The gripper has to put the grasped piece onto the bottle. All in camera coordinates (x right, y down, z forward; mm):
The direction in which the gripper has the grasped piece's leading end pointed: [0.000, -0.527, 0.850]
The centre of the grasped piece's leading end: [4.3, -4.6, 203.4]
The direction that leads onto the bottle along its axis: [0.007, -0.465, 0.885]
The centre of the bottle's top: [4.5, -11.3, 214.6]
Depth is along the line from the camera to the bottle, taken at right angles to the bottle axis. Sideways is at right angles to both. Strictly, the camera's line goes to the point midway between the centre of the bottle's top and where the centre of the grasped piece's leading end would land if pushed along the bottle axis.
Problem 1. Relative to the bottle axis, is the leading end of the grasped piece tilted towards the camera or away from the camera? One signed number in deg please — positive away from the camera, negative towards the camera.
-4
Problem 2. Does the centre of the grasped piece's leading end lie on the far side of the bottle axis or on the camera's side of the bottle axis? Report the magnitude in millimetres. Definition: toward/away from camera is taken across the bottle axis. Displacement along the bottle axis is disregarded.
0.7 mm to the far side
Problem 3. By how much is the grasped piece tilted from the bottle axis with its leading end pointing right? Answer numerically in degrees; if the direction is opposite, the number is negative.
0
